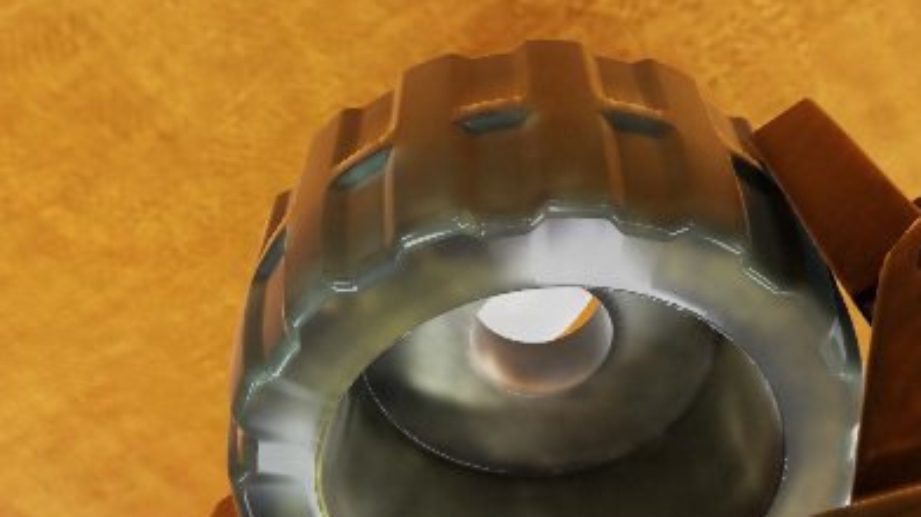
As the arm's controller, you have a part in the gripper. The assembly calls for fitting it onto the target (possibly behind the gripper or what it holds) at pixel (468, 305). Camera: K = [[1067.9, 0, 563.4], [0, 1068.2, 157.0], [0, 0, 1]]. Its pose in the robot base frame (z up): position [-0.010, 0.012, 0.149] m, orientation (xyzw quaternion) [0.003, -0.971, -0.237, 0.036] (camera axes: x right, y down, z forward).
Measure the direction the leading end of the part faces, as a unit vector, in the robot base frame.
[0.02, -0.02, -1.00]

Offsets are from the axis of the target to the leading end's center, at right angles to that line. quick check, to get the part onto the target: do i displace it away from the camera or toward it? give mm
away from the camera, 3.0 mm

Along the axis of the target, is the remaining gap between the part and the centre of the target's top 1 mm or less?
yes

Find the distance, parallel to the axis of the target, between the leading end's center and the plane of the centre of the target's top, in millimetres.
0.8 mm

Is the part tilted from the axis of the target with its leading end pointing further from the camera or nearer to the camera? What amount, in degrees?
nearer, 1 degree

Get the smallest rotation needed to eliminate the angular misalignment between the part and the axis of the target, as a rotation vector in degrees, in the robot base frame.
[1, 1, 0]

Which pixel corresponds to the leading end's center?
(535, 284)

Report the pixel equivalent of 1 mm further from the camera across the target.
7.2

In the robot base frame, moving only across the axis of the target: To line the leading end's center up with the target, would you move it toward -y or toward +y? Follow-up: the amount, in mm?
+y, 3.2 mm

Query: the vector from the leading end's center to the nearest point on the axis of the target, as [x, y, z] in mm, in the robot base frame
[7.6, 3.2, 0.0]

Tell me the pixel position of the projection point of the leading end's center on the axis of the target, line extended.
(468, 309)

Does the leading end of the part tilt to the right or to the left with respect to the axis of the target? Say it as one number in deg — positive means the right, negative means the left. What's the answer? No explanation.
-1

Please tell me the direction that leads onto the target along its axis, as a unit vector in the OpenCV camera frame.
[-0.07, -0.46, 0.89]

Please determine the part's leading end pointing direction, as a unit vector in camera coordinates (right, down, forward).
[-0.08, -0.48, 0.87]

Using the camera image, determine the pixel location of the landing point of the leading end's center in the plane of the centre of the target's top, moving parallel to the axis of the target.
(535, 280)
